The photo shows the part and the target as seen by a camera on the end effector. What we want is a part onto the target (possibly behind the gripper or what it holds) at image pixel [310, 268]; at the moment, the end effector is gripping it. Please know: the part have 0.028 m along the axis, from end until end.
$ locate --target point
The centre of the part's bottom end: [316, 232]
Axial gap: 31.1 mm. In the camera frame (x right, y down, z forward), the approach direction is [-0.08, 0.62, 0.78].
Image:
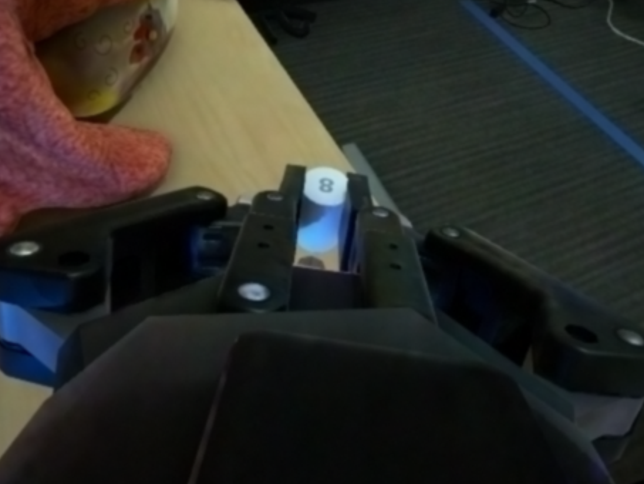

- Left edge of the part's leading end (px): [293, 227]
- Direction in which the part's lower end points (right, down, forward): [-0.09, 0.61, 0.79]
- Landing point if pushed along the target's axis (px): [308, 274]
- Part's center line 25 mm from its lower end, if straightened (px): [324, 189]
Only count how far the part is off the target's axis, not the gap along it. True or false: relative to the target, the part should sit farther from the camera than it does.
True
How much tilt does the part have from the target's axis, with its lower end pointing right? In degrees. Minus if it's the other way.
-1
